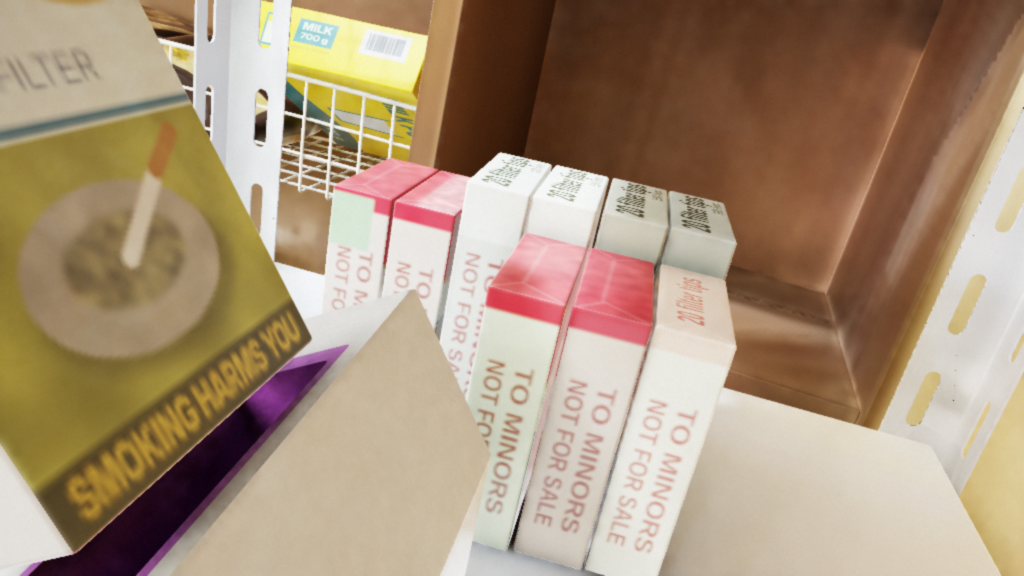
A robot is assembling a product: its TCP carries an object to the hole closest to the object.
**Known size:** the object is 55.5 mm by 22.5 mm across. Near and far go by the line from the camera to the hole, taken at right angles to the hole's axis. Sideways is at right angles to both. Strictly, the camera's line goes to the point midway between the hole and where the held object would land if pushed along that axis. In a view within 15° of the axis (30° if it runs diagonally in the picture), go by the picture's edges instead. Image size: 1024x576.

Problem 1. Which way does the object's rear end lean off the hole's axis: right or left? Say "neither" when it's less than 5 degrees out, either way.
neither
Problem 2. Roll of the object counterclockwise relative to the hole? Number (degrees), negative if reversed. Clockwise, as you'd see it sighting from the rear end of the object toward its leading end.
+1
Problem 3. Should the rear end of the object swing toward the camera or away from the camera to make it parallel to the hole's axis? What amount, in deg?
toward, 4 degrees
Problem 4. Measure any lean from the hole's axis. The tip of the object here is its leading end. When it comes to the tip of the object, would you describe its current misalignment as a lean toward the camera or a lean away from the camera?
Toward
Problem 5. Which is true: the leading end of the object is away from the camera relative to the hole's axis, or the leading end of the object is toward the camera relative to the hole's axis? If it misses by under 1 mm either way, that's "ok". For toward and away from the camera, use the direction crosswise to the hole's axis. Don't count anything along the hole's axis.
toward
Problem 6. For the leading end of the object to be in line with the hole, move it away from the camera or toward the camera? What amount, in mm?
away, 5 mm
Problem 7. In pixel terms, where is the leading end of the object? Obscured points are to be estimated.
[166, 439]
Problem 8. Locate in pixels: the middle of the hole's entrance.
[187, 465]
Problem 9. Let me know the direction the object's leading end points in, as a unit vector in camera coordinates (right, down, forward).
[0.38, 0.89, 0.26]
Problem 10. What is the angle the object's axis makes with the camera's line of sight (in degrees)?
76 degrees
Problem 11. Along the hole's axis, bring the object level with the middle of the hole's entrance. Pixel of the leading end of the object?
[190, 476]
